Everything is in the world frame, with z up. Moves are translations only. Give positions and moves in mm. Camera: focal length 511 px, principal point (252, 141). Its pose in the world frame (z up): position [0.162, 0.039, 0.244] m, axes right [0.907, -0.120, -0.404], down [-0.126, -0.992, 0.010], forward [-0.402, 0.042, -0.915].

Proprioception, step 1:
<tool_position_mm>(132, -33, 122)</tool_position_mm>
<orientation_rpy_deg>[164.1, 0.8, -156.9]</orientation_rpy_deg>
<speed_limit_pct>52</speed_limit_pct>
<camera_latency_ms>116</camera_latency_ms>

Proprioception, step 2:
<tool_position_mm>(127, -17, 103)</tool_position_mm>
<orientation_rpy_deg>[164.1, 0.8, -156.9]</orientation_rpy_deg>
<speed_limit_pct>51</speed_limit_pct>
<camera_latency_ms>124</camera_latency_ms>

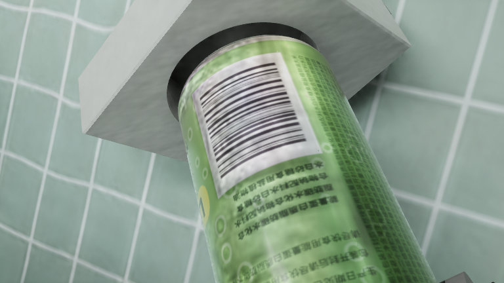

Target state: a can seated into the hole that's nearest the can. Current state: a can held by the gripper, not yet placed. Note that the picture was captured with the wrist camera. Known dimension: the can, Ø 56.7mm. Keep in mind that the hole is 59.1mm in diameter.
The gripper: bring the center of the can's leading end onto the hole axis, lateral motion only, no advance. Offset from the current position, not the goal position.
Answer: (-2, -2, -1)
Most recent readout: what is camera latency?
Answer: 124 ms
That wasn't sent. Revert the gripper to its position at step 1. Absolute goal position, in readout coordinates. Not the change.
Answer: (132, -33, 122)
